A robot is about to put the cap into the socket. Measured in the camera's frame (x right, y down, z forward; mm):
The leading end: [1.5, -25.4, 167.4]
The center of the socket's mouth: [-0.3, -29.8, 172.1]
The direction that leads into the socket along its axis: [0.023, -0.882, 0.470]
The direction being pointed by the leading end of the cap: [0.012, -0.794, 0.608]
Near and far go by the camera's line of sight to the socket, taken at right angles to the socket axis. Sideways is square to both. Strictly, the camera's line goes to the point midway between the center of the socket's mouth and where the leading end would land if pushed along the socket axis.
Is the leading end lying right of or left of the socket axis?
right
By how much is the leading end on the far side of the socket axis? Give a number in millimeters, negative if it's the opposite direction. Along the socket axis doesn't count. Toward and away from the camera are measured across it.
-2
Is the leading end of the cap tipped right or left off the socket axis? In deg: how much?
0 degrees
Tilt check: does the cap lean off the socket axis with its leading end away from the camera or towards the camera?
away
